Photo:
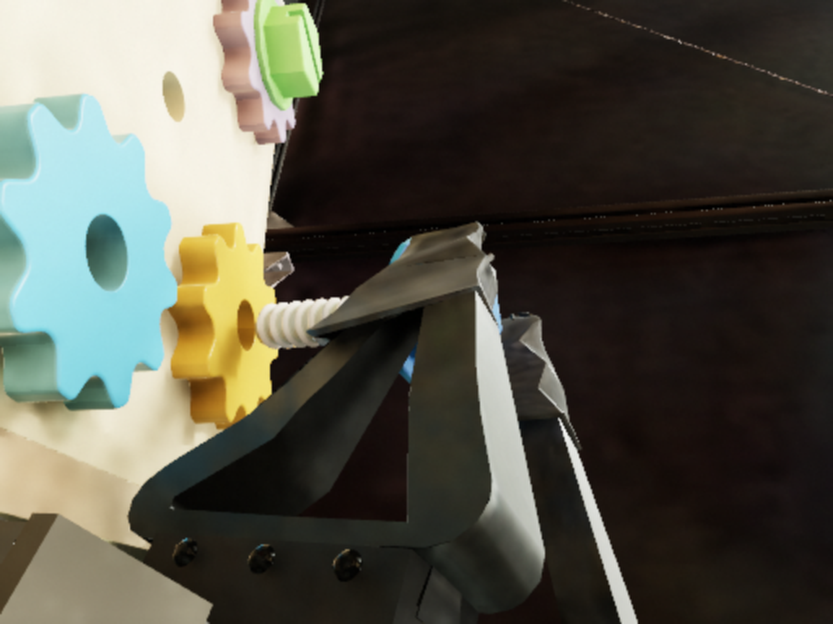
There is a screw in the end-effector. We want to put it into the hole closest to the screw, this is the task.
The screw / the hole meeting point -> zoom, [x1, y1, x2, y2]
[200, 250, 380, 430]
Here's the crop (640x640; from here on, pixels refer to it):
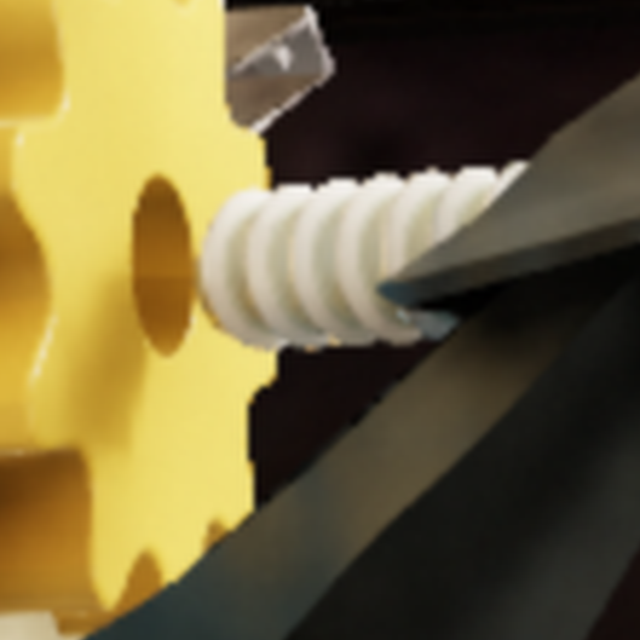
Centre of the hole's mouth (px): (164, 265)
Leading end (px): (239, 263)
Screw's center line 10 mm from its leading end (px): (347, 255)
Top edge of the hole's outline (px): (159, 174)
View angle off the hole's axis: 69.8°
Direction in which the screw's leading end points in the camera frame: [-0.86, 0.07, 0.50]
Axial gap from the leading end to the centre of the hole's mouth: 7.1 mm
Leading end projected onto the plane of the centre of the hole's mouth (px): (145, 268)

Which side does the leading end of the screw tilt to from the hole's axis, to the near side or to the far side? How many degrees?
23.5° to the far side

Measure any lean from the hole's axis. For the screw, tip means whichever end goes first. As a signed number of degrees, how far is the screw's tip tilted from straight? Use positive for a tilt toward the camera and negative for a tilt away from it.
-23.5°

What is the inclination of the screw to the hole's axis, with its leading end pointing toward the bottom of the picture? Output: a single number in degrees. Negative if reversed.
0.8

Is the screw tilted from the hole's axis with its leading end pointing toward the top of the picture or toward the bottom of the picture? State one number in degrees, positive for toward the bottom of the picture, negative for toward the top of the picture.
0.8

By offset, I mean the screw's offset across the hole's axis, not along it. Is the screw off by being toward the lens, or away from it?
Toward the lens, 4.0 mm.

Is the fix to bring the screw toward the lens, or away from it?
Away from the lens, 4.0 mm.
